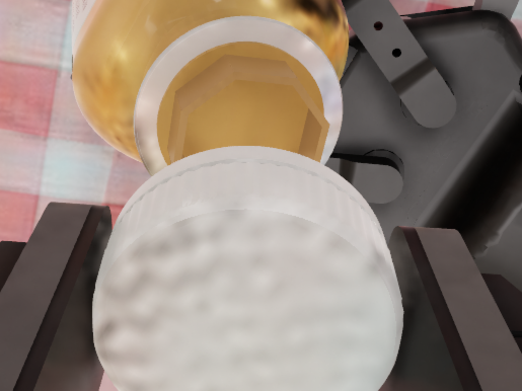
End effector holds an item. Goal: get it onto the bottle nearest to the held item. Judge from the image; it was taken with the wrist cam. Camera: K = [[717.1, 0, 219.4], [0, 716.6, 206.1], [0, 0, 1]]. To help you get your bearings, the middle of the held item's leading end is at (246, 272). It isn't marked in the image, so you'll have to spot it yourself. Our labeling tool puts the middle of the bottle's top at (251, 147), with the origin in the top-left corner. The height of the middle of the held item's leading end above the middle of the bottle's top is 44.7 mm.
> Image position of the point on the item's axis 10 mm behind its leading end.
(245, 321)

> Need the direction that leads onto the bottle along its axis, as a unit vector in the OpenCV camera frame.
[-0.16, -0.50, 0.85]

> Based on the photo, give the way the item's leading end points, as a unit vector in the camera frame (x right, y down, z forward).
[0.04, -0.48, 0.88]

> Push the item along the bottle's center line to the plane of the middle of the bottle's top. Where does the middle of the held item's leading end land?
(200, 130)

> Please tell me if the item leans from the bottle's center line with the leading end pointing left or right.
right

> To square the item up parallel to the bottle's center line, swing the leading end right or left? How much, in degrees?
10° left

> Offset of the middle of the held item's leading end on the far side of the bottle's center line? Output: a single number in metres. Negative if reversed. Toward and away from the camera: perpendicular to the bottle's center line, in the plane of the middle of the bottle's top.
-0.0069

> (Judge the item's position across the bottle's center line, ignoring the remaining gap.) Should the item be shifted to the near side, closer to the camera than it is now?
No

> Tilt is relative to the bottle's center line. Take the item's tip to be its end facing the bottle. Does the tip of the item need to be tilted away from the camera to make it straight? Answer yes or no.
no

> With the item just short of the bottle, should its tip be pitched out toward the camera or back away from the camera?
Out toward the camera
